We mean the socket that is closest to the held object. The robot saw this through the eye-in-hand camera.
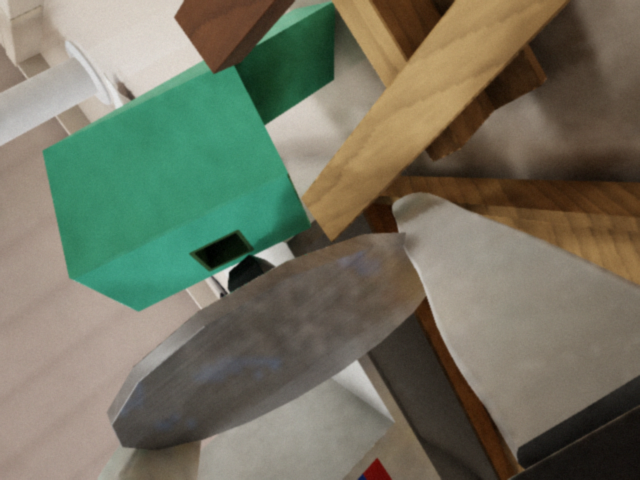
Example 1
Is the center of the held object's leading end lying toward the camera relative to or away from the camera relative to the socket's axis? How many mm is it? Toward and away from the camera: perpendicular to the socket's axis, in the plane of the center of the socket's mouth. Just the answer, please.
away, 5.0 mm
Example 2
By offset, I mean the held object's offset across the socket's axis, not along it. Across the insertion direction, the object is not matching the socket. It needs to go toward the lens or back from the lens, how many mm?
Toward the lens, 5.0 mm.
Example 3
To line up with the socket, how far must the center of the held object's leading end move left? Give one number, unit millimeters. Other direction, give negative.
4.0
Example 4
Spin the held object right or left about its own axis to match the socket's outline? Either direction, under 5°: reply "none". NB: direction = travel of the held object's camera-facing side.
right
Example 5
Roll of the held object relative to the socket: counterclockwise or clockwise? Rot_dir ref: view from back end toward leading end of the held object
counterclockwise
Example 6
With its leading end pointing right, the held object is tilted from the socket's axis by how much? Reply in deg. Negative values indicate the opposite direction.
-5
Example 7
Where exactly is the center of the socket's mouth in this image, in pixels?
[223, 251]
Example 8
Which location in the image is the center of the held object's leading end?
[247, 265]
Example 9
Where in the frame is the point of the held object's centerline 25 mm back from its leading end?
[293, 352]
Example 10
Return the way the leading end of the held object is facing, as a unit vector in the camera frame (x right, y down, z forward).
[-0.49, -0.75, 0.44]
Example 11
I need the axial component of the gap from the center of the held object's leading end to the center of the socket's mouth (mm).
3.2 mm
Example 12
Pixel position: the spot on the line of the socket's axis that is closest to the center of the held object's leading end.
[227, 262]
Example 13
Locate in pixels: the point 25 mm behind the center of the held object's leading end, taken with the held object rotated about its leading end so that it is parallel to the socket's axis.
[285, 358]
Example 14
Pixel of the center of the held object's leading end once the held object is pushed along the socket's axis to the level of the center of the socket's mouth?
[242, 254]
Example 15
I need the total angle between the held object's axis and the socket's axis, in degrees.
6°
